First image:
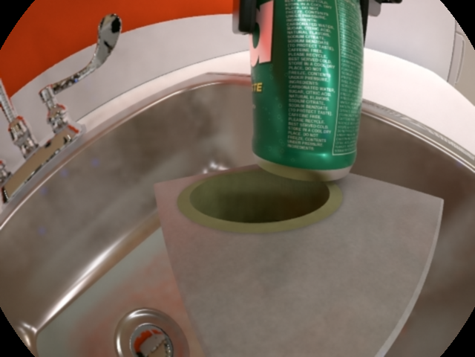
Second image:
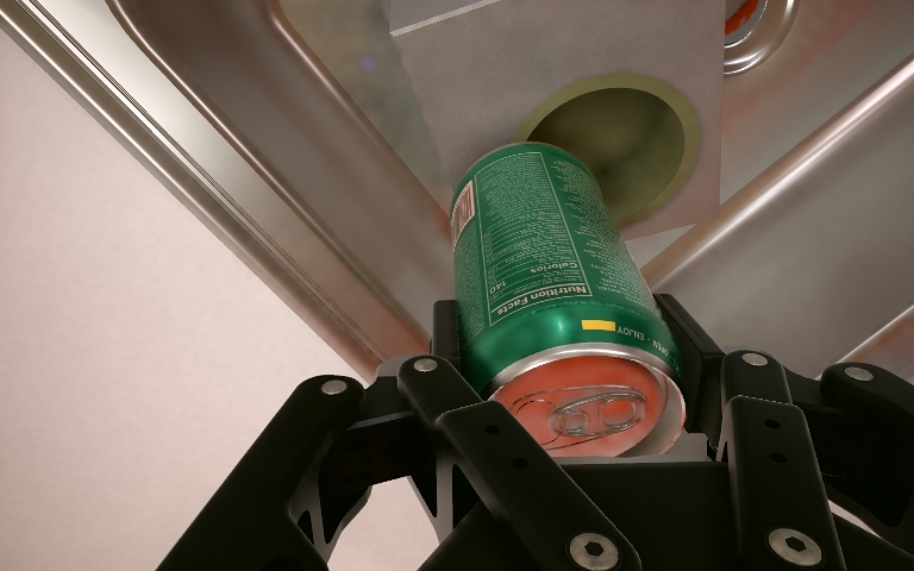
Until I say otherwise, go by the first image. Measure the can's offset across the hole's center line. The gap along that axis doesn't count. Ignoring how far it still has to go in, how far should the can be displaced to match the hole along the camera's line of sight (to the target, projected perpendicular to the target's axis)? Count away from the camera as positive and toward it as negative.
-22.5 mm

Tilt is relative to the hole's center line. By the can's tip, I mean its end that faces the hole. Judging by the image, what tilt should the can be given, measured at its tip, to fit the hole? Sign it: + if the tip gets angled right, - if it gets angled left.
5°

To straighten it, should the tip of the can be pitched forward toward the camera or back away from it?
The tip should be pitched forward toward the camera.

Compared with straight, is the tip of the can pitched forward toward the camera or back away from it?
The tip is pitched back away from the camera.

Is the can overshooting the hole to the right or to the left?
right
